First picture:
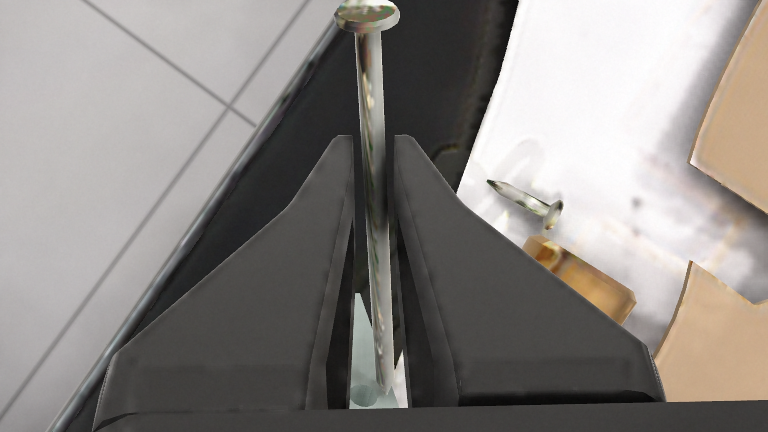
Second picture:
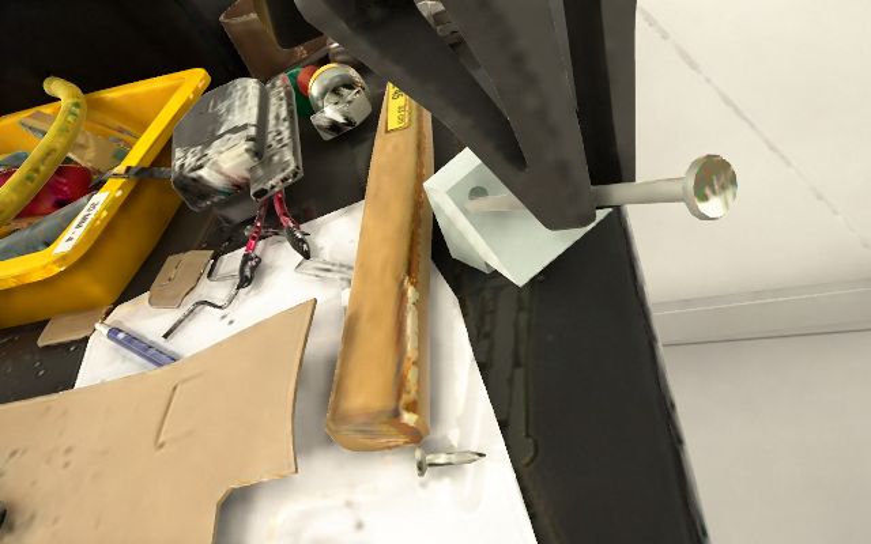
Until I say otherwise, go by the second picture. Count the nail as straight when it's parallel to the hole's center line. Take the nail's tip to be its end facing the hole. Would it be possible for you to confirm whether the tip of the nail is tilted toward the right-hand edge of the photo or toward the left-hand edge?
It is tilted toward the left-hand edge.
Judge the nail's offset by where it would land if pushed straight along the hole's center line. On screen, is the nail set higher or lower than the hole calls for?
lower
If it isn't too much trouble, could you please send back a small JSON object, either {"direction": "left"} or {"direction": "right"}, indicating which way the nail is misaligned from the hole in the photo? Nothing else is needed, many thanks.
{"direction": "left"}
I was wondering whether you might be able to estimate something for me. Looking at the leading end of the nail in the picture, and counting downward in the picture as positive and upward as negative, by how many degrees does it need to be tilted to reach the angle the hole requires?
-6°
